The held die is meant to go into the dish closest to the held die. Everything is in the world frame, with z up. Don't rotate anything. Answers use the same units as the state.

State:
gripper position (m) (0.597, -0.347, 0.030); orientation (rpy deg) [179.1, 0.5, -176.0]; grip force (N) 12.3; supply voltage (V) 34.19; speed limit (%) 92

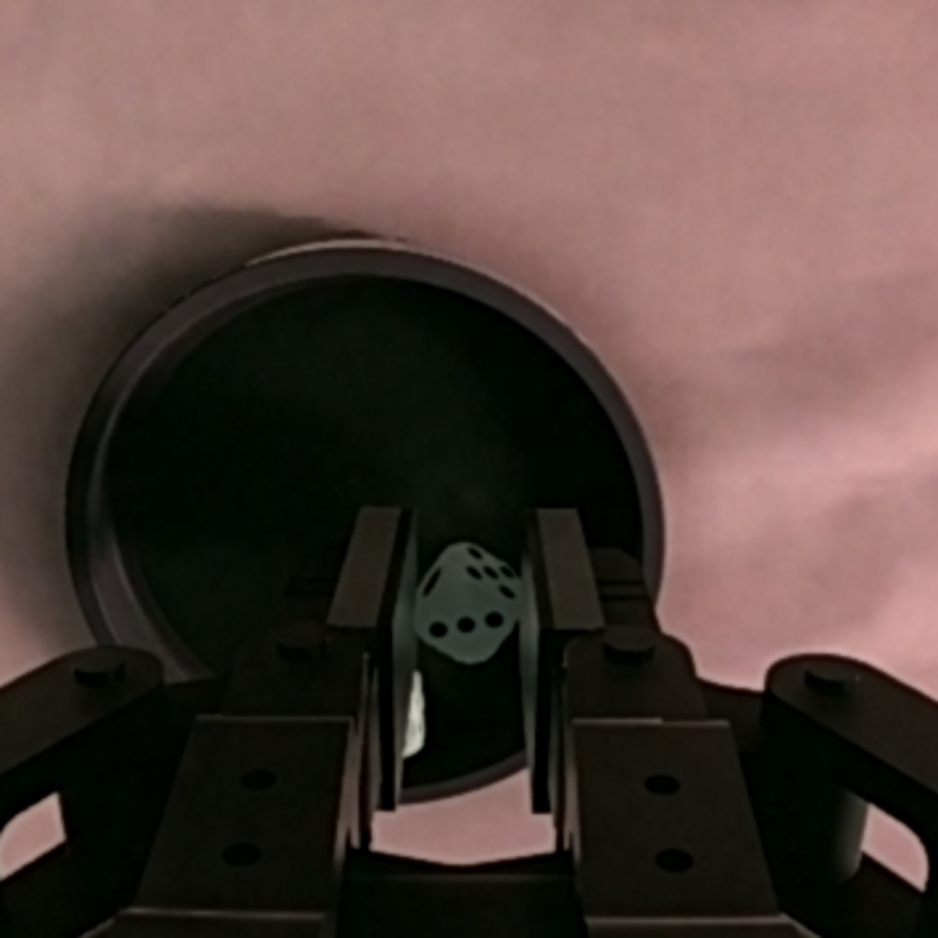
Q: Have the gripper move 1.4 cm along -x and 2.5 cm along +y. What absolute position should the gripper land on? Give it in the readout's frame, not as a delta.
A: (0.583, -0.322, 0.030)
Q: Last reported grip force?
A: 12.3 N
